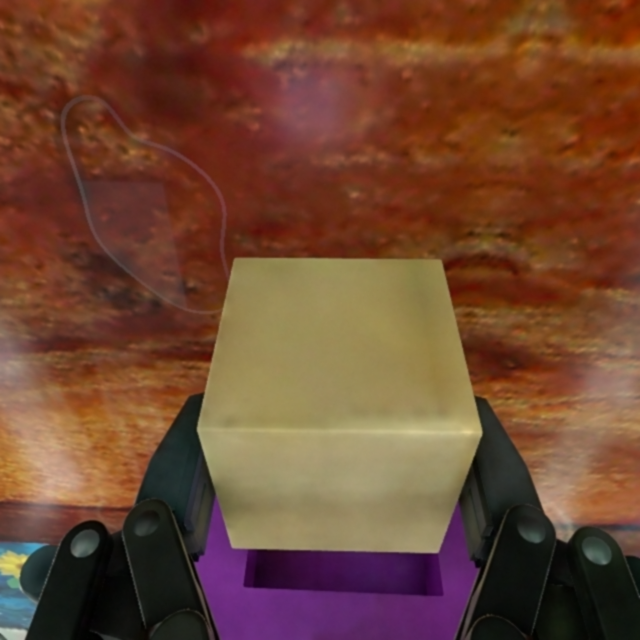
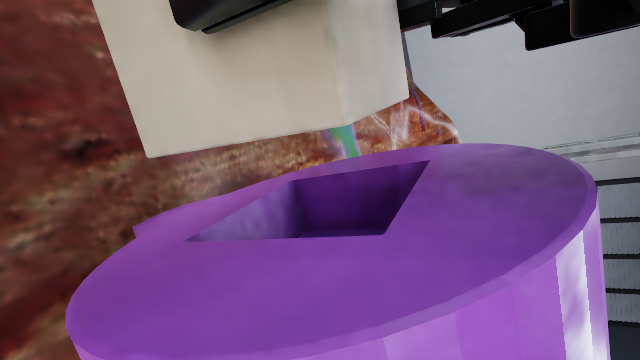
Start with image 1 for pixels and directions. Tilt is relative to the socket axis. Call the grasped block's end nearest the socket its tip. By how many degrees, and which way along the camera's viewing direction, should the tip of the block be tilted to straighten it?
3° toward the camera

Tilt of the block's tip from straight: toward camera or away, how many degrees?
Away, 3°

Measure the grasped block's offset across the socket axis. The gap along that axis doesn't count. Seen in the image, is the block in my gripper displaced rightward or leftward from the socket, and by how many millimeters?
Leftward, 3.9 mm

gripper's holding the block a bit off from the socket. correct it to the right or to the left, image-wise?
to the right

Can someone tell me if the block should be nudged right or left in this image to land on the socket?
It should be nudged right.
